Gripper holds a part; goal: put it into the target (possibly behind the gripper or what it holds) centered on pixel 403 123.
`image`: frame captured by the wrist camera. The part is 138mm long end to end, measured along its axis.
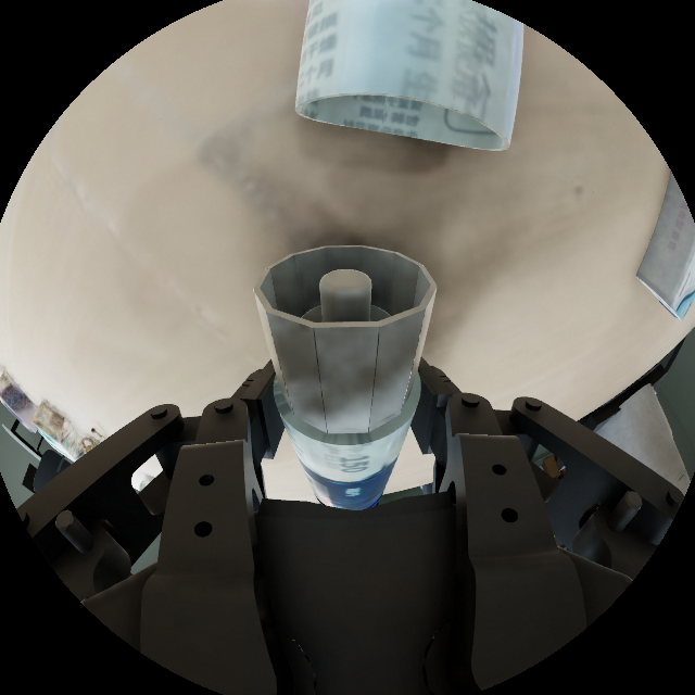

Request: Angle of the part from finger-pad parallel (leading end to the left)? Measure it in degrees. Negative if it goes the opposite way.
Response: 0.7

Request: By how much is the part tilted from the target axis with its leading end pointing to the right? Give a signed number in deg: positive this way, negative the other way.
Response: -6.1

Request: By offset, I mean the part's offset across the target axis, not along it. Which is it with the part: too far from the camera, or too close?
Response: Too close to the camera, 10.5 mm.

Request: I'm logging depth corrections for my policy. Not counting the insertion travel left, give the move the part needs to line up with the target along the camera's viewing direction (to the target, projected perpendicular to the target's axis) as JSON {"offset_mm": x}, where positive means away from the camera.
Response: {"offset_mm": 10.5}

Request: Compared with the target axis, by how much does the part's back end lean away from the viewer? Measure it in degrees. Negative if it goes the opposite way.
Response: 1.3

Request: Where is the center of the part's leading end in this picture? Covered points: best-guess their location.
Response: (345, 273)

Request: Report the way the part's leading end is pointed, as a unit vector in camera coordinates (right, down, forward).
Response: [-0.01, -0.74, -0.67]

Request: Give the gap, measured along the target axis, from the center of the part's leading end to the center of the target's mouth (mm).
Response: 36.1

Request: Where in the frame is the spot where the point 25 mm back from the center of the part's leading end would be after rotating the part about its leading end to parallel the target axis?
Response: (336, 354)
